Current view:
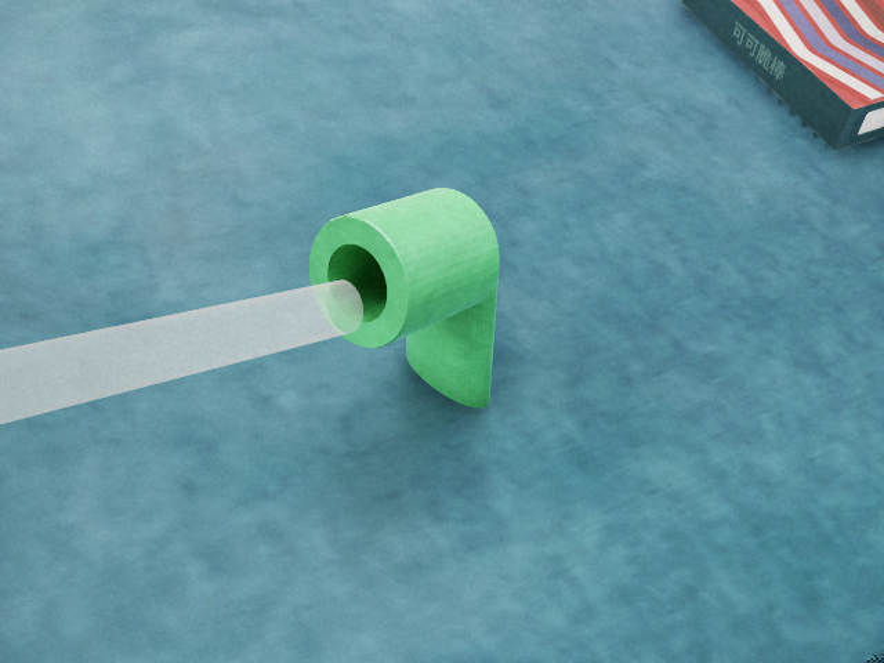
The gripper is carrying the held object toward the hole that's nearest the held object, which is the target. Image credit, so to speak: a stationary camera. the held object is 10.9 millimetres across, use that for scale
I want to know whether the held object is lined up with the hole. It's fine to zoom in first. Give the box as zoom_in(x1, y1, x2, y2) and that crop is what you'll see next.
zoom_in(140, 160, 430, 450)
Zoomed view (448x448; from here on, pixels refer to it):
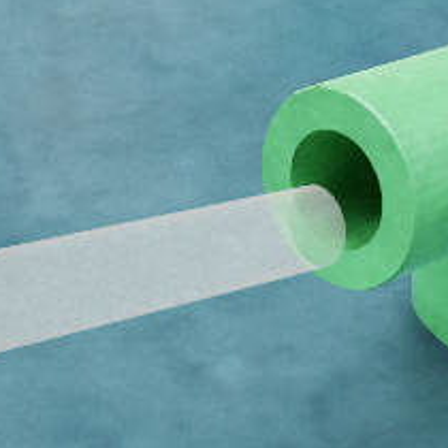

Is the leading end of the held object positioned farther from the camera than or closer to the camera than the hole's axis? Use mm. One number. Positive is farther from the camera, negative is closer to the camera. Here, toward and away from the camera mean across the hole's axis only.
+2.6

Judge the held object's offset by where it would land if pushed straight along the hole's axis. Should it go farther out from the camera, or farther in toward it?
Farther in toward the camera, 2.6 mm.

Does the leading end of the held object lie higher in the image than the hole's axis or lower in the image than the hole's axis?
lower

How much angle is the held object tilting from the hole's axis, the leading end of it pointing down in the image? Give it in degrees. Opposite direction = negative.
+6

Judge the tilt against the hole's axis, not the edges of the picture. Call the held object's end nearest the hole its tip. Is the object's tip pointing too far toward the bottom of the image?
Yes
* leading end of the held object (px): (317, 226)
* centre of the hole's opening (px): (335, 190)
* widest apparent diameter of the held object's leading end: 84 px
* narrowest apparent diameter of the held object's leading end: 54 px
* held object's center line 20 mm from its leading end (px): (194, 254)
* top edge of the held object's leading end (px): (305, 186)
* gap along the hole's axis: 3.0 mm
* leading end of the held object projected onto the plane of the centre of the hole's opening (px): (332, 220)
